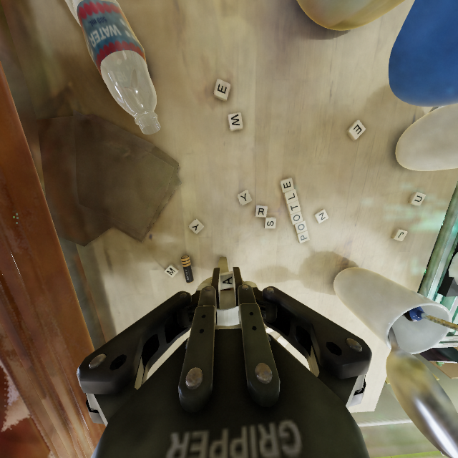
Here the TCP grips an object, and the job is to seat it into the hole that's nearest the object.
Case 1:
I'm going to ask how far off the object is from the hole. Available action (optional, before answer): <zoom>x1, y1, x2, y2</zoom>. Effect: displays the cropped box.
<zoom>170, 230, 270, 330</zoom>
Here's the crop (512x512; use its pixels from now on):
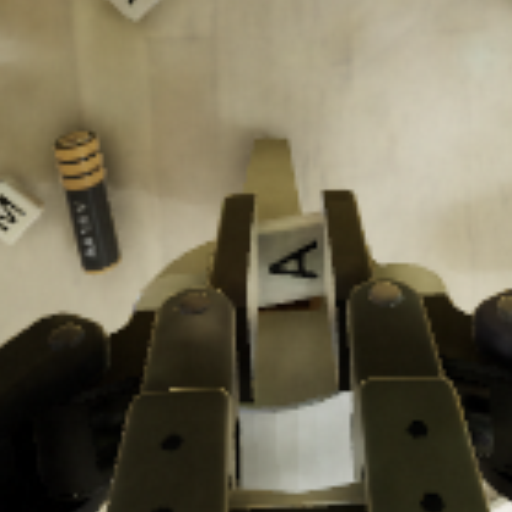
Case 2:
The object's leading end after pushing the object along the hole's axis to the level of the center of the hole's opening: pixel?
(291, 309)
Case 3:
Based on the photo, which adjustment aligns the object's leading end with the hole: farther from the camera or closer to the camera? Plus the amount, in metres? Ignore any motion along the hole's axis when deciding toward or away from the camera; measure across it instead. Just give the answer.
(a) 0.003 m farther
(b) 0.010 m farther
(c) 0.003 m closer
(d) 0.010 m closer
a
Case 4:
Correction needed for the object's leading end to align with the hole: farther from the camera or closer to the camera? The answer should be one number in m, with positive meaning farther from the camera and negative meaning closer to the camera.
0.003
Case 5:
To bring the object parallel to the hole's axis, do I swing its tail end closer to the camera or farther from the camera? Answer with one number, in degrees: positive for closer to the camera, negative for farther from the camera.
-2
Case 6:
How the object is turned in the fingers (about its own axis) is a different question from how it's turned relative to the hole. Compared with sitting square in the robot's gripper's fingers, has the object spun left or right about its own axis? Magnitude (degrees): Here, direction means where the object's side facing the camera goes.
right, 13°
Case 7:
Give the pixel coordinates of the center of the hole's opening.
(267, 302)
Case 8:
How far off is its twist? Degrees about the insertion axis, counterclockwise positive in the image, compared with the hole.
+13
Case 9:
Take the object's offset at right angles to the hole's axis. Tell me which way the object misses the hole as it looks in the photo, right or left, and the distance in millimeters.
Right, 5 millimeters
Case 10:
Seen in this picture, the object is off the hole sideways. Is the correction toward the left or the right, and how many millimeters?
Toward the left, 5 mm
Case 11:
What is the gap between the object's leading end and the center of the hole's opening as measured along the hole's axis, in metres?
0.004 m
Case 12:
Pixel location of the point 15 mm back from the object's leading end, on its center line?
(288, 238)
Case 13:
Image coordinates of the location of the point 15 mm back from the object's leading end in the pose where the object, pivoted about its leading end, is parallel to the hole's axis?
(288, 237)
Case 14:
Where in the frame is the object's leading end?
(290, 296)
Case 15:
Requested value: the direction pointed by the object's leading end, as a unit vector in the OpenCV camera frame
[0.02, 0.96, 0.27]
